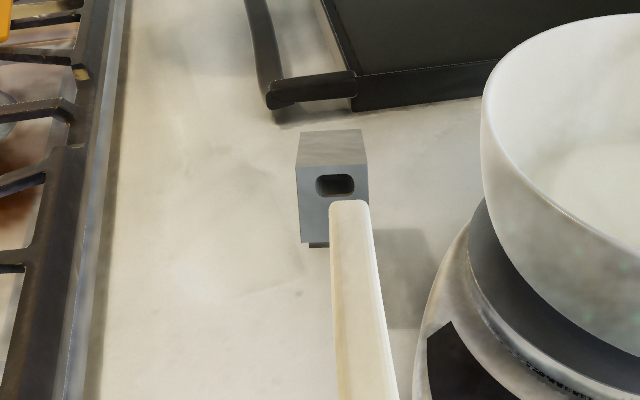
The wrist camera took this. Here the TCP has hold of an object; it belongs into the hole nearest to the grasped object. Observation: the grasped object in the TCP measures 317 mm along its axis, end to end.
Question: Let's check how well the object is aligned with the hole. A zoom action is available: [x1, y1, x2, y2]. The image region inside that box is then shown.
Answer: [250, 140, 430, 320]
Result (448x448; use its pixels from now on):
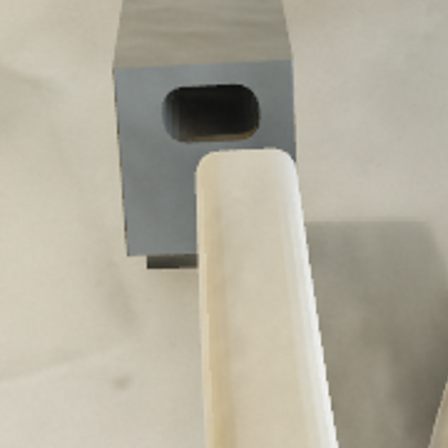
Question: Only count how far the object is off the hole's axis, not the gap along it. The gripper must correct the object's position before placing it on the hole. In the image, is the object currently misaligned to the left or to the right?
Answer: To the right
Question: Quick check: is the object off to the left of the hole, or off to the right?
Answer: It's off to the right.
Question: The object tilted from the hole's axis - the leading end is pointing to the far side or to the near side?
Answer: Near side
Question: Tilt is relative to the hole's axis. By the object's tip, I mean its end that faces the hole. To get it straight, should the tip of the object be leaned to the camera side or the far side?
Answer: Lean it 9° to the far side.
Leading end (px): [244, 165]
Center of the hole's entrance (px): [211, 113]
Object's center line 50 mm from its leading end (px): [265, 370]
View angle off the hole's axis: 20°
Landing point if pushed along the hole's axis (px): [240, 112]
